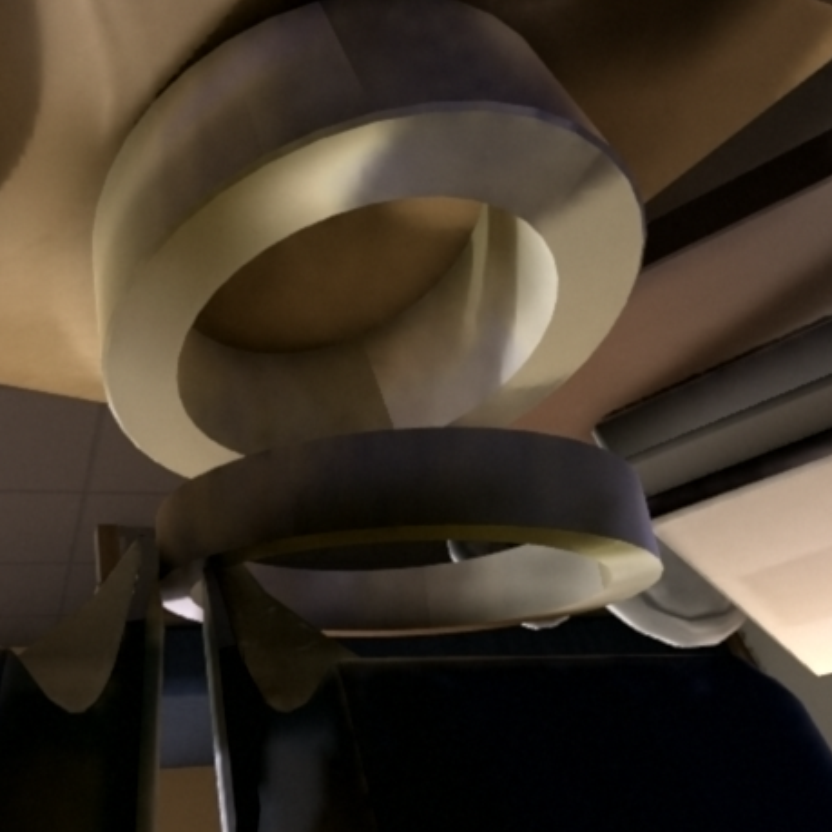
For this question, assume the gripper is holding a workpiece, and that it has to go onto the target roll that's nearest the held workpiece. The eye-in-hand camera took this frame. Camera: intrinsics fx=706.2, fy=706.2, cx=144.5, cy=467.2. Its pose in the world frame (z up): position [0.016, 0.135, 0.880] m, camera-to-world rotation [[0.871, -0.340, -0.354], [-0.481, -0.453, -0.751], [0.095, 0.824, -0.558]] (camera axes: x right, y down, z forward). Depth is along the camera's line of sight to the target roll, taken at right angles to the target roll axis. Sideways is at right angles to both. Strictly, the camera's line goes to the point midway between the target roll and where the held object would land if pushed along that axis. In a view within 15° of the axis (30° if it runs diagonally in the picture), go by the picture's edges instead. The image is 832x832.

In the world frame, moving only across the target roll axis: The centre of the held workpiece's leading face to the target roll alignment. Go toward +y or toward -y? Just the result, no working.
+y
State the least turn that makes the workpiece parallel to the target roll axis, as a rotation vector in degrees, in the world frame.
[-7, 11, 0]
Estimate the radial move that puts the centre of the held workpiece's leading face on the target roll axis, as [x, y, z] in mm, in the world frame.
[8.2, 12.3, 0.0]
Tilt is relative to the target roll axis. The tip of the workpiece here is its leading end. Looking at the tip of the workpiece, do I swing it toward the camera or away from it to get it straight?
Away
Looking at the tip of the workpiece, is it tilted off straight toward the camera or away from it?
Toward
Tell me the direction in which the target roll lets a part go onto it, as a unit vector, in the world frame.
[0.00, 0.00, -1.00]
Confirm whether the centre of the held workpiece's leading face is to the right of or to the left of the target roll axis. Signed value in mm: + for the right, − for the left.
-7
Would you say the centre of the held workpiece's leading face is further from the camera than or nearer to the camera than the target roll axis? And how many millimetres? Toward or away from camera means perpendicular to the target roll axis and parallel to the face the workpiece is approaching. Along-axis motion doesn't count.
further, 13 mm
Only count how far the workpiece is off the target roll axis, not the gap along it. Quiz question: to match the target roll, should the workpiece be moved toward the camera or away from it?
Toward it
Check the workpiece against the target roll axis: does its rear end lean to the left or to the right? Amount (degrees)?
left, 10.9°
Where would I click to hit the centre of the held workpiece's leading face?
(376, 524)
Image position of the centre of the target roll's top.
(359, 358)
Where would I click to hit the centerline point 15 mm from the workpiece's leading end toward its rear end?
(384, 597)
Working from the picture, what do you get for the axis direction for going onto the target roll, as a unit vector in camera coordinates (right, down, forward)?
[-0.10, -0.82, 0.56]
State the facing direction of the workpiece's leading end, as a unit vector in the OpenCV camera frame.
[0.03, -0.92, 0.39]
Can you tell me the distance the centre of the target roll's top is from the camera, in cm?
15.8 cm
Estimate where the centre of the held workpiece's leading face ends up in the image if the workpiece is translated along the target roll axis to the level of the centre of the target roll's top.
(337, 403)
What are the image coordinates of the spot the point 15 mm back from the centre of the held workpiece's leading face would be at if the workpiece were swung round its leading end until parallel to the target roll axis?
(398, 591)
